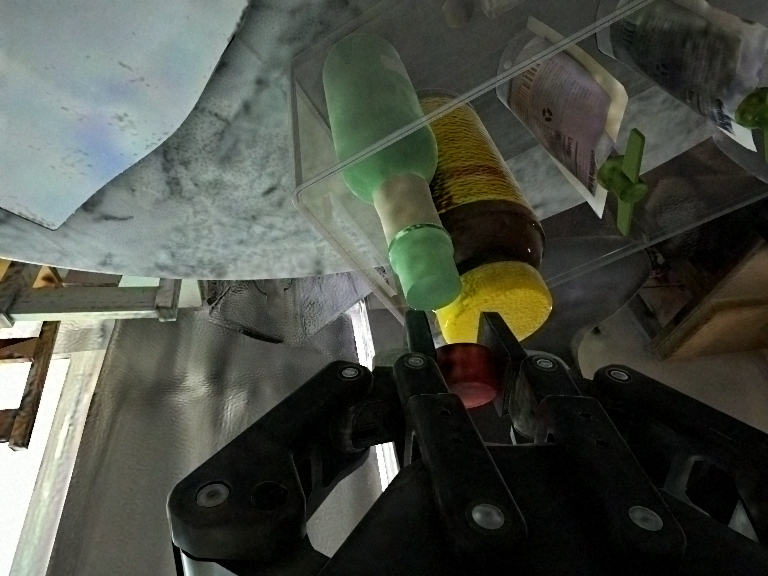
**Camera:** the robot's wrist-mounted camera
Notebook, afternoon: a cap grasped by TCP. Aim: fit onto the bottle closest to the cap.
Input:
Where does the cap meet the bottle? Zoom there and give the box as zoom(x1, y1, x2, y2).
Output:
zoom(390, 240, 570, 420)
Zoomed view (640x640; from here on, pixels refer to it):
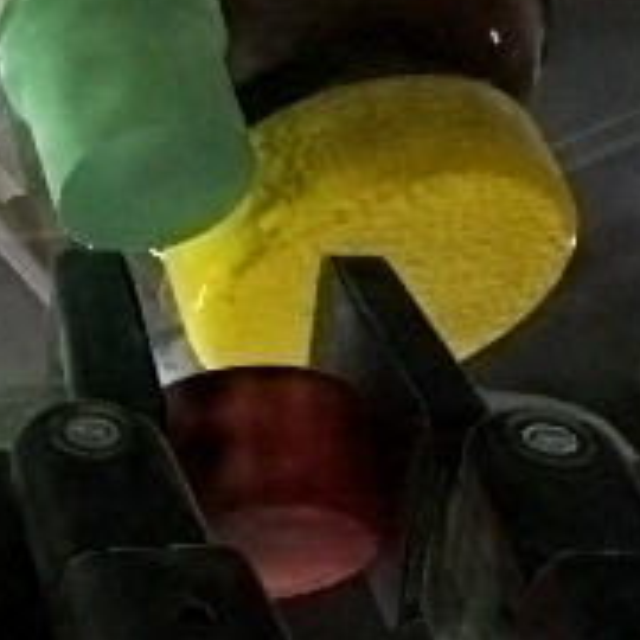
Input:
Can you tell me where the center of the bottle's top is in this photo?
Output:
(157, 190)
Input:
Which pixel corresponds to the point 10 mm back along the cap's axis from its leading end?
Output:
(253, 522)
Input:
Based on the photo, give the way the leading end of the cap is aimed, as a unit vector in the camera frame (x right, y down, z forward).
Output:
[-0.03, -0.80, 0.60]
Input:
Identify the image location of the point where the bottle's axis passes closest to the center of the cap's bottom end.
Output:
(228, 406)
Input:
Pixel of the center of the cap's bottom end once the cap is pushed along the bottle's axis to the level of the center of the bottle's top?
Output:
(168, 210)
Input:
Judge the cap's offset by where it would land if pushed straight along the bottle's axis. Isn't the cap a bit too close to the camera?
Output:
No
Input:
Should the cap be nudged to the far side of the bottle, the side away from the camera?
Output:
No
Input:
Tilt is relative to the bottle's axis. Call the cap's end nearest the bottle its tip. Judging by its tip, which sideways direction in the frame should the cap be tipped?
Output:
Left
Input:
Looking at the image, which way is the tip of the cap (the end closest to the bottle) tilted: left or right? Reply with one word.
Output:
right
